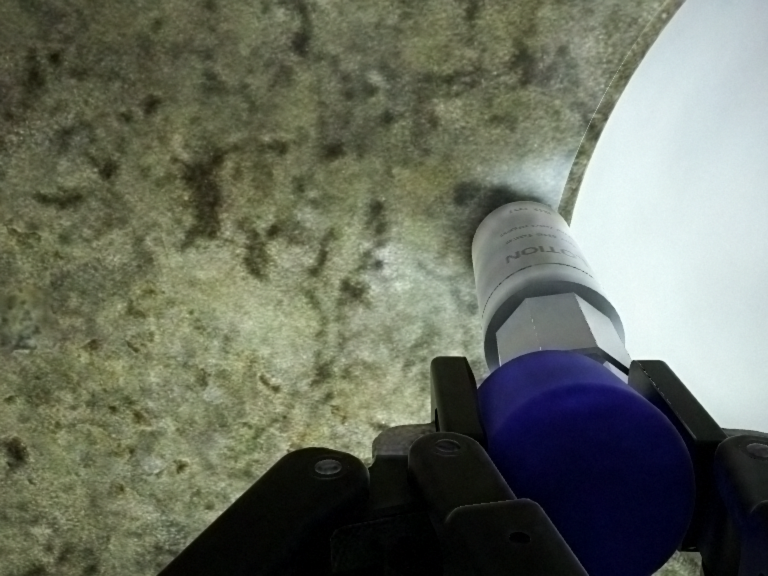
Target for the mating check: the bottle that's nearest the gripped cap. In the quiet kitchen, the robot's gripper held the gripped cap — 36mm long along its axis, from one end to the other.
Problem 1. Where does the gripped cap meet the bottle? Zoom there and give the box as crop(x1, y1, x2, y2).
crop(390, 236, 730, 576)
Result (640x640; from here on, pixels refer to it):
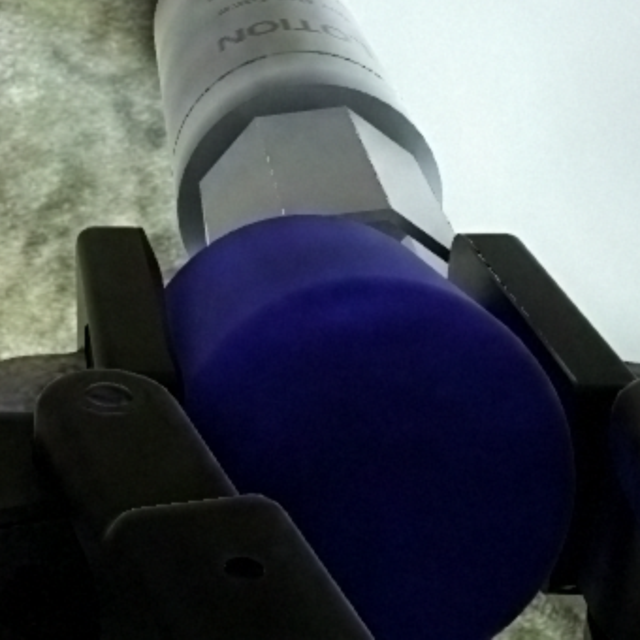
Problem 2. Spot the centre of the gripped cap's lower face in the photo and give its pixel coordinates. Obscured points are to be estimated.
[303, 380]
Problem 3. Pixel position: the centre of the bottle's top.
[348, 327]
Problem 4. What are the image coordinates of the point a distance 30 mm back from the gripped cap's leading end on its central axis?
[369, 477]
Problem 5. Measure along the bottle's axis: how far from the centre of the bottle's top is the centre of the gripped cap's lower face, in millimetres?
11.8 mm
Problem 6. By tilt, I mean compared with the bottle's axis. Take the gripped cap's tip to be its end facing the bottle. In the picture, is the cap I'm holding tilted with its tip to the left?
Yes
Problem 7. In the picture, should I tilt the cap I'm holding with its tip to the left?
No
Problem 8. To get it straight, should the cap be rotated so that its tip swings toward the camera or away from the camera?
Toward the camera
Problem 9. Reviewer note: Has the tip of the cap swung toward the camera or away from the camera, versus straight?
The tip has swung 13° away from the camera.
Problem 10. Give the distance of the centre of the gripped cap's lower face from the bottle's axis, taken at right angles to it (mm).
6.7 mm
